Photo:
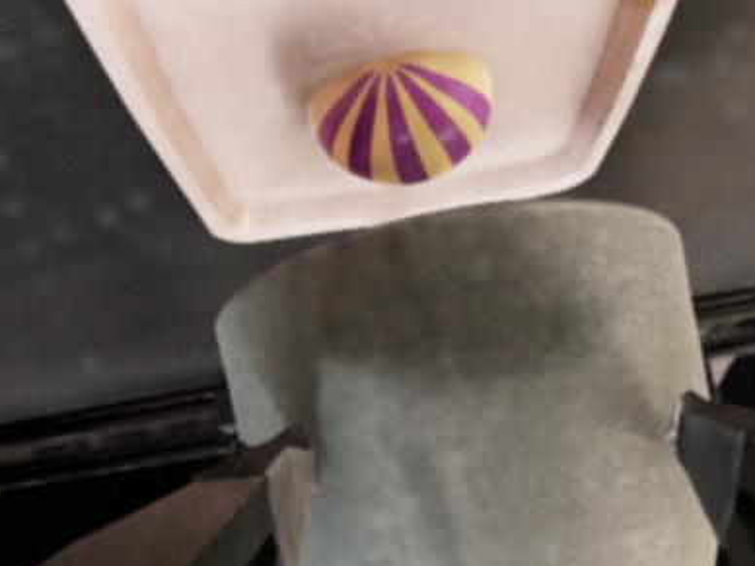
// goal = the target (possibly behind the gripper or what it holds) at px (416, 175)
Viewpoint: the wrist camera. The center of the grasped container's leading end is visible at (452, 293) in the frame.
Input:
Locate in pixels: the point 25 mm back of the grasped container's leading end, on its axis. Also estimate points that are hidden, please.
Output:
(470, 384)
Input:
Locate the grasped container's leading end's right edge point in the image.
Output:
(675, 251)
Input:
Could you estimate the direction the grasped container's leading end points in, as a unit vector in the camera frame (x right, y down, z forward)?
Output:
[-0.18, -0.96, 0.21]
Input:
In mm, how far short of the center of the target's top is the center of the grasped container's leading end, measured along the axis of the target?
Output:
41 mm
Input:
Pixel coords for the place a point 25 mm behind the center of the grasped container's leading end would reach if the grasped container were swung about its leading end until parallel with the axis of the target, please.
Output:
(471, 384)
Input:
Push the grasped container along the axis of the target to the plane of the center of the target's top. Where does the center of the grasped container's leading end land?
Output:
(424, 159)
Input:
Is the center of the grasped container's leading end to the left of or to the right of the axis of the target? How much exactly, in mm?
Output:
Right, 3 mm
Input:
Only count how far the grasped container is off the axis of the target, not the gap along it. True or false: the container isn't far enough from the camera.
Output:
True
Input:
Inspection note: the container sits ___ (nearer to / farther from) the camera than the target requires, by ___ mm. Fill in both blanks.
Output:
Nearer to, 9 mm
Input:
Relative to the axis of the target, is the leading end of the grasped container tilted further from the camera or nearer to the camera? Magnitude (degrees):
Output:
Nearer, 1.3°
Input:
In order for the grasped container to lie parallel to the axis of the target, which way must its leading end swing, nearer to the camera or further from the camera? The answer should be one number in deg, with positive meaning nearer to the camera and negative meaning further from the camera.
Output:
-1.3
